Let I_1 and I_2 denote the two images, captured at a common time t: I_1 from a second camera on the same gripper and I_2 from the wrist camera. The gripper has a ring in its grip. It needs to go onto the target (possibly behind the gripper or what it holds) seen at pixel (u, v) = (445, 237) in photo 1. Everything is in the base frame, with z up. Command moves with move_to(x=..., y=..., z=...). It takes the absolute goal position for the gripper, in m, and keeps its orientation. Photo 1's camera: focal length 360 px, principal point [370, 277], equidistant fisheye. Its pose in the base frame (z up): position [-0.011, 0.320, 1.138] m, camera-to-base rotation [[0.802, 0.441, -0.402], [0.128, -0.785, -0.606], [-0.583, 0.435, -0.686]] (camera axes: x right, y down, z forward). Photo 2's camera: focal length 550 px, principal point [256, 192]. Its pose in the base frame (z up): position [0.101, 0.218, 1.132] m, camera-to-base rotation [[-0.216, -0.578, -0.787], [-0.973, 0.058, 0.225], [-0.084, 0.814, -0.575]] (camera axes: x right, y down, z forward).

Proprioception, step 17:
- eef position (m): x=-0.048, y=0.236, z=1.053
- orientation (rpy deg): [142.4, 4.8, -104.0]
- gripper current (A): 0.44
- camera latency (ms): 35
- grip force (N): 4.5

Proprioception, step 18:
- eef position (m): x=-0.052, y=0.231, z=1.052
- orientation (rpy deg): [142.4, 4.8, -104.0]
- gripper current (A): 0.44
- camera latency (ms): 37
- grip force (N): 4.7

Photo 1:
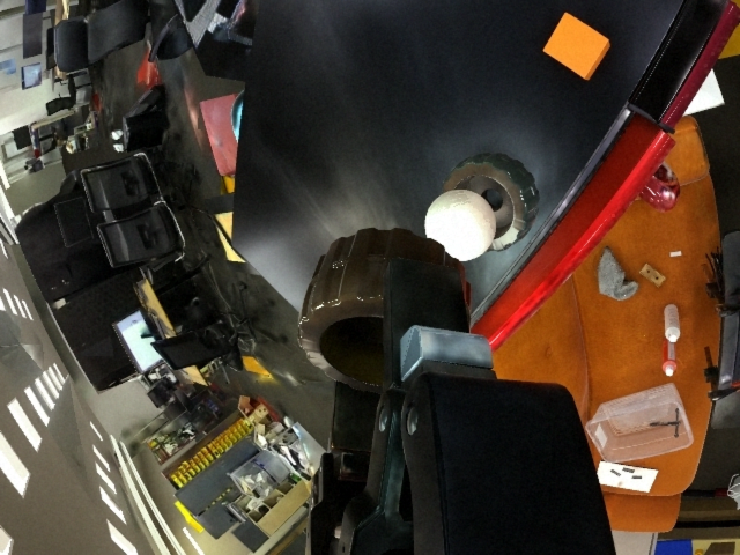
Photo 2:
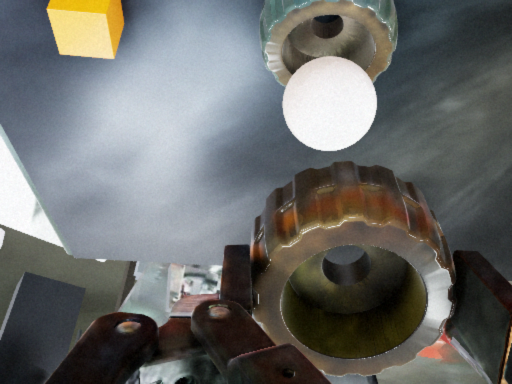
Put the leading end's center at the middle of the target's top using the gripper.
move_to(x=-0.052, y=0.236, z=1.005)

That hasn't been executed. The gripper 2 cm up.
move_to(x=-0.052, y=0.231, z=1.072)
